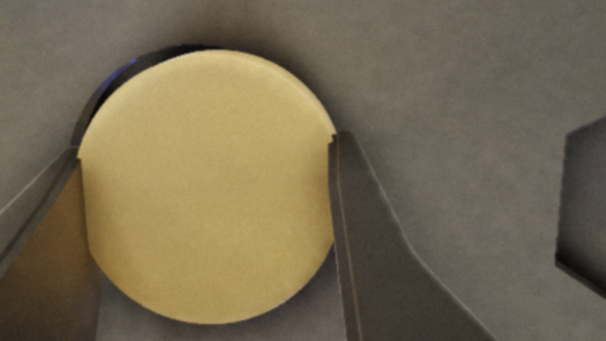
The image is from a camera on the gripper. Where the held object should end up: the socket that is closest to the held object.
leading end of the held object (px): [218, 174]
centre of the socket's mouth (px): [193, 173]
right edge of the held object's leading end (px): [344, 176]
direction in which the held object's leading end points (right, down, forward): [0.11, -0.09, 0.99]
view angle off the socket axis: 12°
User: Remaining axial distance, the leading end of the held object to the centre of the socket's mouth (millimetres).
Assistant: Hard to tell when looking along the axis: roughly 0 to 10 mm. A side view would settle it.
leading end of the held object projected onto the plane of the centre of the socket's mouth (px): [219, 173]
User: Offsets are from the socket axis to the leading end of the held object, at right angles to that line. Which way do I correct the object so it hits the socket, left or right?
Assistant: left
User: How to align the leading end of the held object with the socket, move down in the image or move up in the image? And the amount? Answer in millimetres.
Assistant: 0 mm
